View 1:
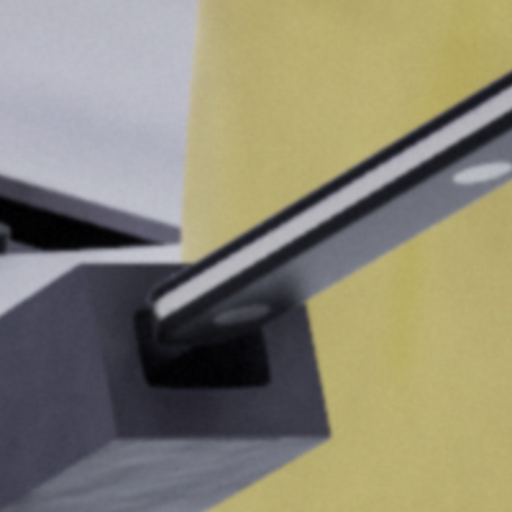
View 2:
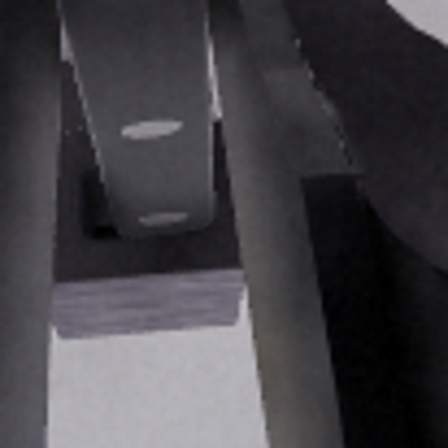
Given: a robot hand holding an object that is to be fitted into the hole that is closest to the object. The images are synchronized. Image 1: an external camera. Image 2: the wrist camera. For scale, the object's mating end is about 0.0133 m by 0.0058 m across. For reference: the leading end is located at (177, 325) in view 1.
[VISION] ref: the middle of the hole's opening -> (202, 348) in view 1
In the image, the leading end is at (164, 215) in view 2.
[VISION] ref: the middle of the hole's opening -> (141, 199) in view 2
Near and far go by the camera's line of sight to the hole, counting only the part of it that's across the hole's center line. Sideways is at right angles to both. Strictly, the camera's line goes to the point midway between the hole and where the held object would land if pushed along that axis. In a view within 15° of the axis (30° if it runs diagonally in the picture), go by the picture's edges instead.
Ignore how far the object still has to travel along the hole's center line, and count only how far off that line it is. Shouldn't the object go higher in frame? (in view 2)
Yes
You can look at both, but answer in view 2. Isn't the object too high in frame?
No
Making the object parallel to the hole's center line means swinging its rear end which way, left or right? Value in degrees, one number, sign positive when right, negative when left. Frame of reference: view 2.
+1
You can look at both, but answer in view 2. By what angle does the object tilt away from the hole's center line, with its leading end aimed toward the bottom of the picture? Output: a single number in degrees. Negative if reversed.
+1
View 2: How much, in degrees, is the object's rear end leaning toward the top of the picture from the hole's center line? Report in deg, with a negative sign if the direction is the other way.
+1
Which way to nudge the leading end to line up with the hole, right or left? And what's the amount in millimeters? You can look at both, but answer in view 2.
3.2 mm left
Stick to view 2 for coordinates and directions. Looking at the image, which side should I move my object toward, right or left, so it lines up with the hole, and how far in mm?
Left, 3.2 mm
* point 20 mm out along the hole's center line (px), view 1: (298, 288)
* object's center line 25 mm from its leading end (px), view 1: (300, 252)
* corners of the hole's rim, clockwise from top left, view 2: (77, 170), (199, 160), (205, 229), (81, 240)
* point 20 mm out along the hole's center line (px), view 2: (136, 167)
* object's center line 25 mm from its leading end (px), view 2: (158, 174)
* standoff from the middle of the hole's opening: 0.5 mm
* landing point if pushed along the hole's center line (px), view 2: (164, 216)
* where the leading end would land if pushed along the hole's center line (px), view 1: (175, 327)
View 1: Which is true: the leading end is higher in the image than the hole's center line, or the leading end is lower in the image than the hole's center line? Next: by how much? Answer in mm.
3.6 mm higher
